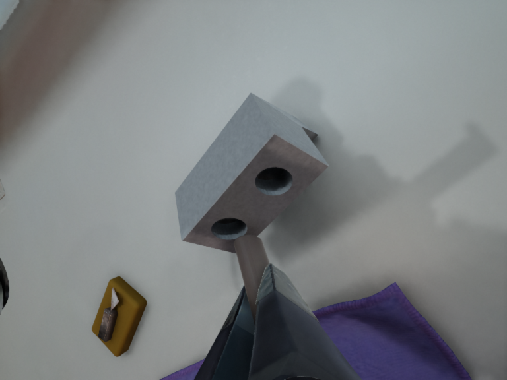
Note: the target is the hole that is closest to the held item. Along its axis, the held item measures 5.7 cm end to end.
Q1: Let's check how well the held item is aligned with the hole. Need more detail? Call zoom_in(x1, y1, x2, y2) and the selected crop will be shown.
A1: zoom_in(190, 210, 290, 310)
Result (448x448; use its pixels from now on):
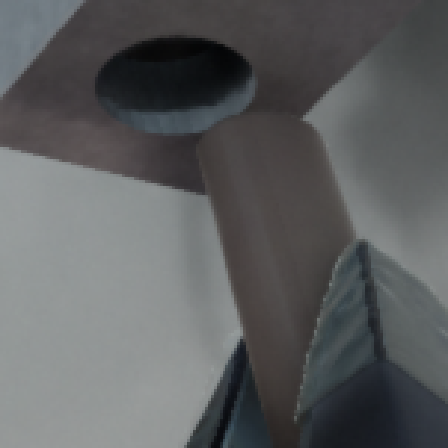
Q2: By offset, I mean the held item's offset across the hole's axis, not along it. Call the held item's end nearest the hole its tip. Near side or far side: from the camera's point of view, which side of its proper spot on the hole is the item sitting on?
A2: Far side
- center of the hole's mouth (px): [177, 87]
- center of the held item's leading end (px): [261, 146]
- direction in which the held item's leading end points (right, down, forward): [-0.25, -0.67, 0.69]
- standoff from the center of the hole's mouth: 0.006 m
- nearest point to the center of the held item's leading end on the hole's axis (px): [190, 130]
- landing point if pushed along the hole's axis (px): [247, 103]
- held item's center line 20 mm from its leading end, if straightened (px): [313, 305]
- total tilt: 1°
